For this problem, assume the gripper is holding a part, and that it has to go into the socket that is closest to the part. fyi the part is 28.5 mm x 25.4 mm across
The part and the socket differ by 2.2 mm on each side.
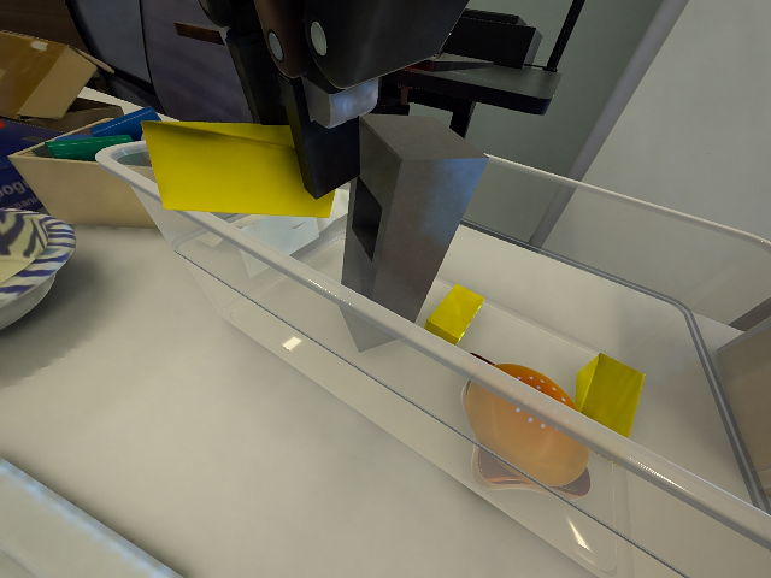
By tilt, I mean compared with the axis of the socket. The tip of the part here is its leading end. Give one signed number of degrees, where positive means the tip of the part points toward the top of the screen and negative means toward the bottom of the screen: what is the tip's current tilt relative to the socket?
-9
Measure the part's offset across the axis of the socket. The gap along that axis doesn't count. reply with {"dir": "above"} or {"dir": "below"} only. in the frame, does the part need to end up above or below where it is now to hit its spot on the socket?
{"dir": "below"}
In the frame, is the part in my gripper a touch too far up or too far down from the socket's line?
up
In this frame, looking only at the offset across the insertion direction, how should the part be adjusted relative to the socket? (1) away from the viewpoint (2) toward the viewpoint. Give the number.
1
